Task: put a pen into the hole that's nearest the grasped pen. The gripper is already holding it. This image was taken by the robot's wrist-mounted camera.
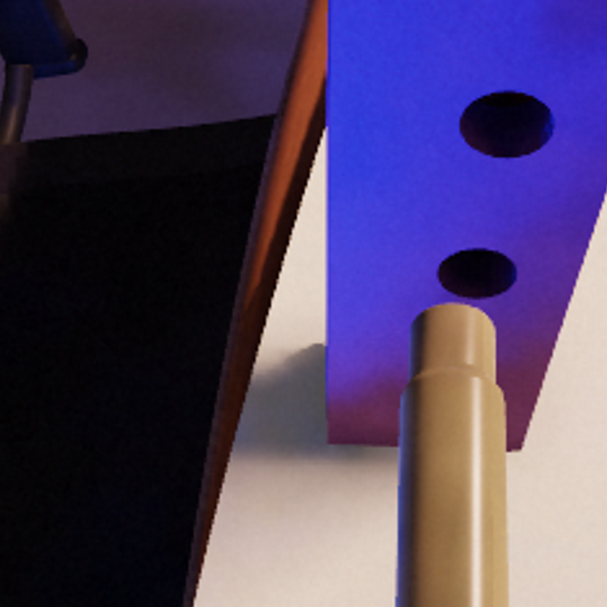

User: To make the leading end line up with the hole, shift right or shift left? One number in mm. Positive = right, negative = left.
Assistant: +7.0
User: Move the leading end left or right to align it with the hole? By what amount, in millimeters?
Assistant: right, 7.0 mm
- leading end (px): x=452, y=326
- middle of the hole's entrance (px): x=506, y=125
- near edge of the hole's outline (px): x=506, y=90
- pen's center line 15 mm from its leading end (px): x=452, y=442
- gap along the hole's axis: 33.4 mm
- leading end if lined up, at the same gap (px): x=518, y=325
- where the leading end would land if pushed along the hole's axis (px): x=450, y=126
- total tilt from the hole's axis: 0°
